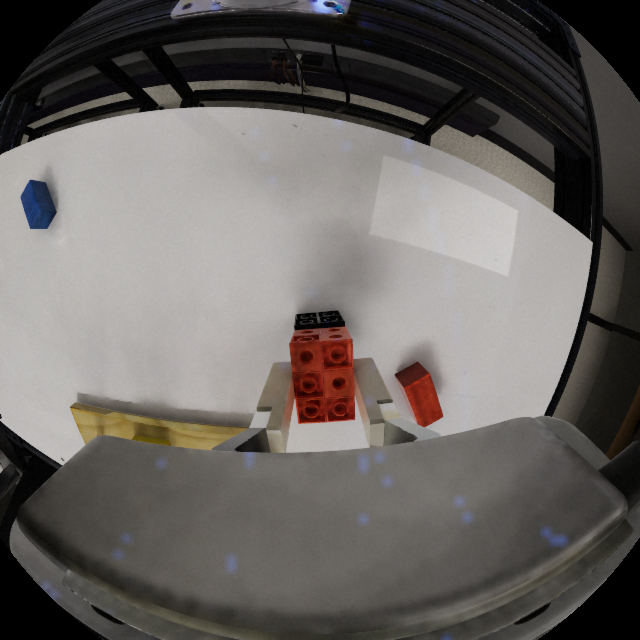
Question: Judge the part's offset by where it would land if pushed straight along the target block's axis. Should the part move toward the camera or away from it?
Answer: toward
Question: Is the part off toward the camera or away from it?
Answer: away
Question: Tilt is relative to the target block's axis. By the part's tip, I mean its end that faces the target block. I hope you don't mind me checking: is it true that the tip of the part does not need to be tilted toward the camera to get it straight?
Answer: No
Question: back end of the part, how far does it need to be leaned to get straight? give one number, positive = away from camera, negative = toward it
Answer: +5°
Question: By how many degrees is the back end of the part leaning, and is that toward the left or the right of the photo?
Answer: 3°, toward the left.
